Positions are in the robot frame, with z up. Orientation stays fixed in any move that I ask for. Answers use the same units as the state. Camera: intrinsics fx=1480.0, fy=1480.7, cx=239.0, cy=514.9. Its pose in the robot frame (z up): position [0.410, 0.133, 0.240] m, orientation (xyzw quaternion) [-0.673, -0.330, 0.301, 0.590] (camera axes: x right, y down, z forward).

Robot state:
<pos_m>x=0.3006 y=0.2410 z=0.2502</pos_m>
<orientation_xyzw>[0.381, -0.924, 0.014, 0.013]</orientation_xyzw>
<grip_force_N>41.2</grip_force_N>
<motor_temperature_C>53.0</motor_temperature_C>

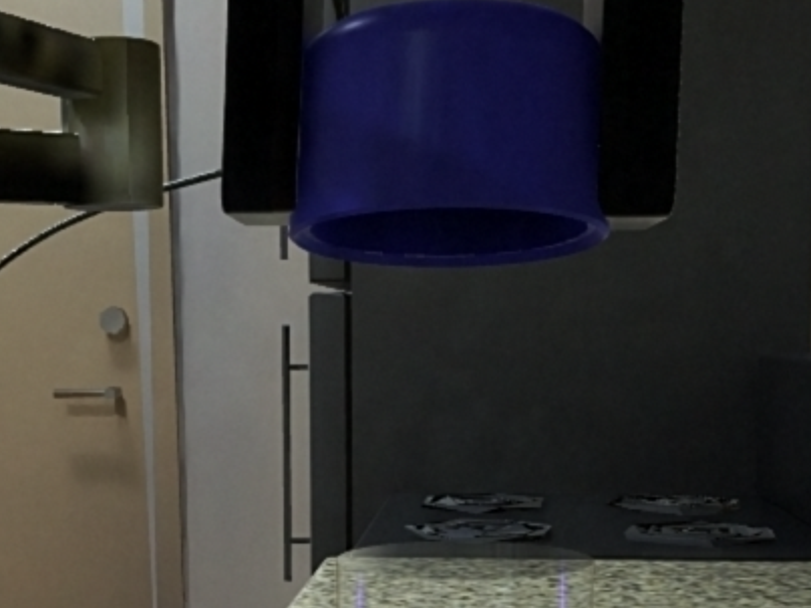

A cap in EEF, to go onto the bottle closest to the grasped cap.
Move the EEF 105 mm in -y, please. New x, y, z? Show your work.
Now at x=0.3006 y=0.2410 z=0.2502
Move by x=0.0000 y=-0.1050 z=0.0000
x: 0.3006 + 0.0000 = 0.3006
y: 0.2410 - 0.1050 = 0.1360
z: 0.2502 + 0.0000 = 0.2502
=> x=0.3006 y=0.1360 z=0.2502
